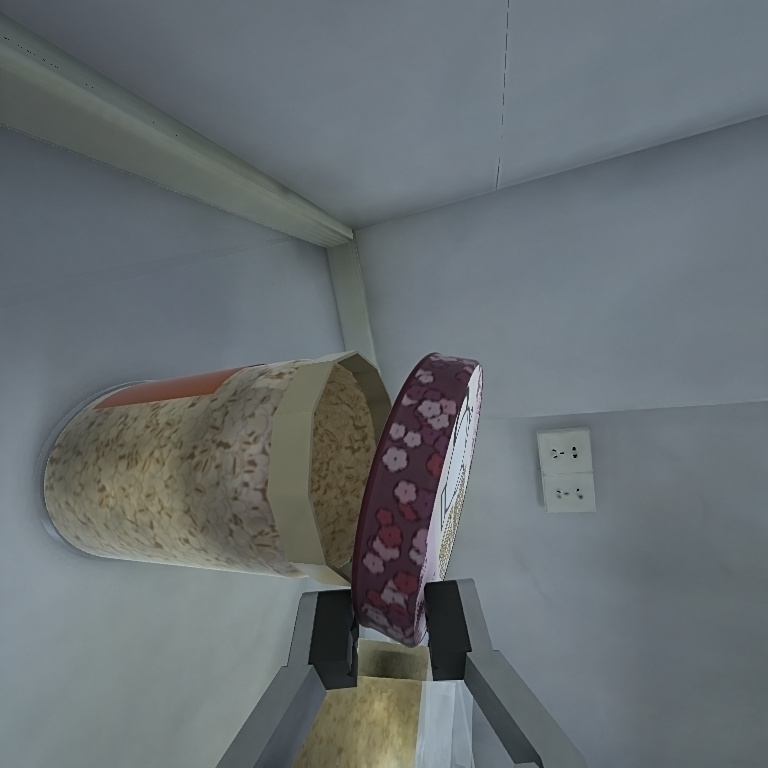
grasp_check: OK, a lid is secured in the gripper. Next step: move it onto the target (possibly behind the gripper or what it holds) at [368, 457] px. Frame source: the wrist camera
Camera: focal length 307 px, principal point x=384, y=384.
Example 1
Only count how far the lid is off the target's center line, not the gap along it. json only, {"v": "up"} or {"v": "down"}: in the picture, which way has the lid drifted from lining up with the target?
{"v": "down"}
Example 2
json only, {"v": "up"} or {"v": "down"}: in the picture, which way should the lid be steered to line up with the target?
{"v": "up"}
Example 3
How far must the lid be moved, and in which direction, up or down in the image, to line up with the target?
8.3 mm up
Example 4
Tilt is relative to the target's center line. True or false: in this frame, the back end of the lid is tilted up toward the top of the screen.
False
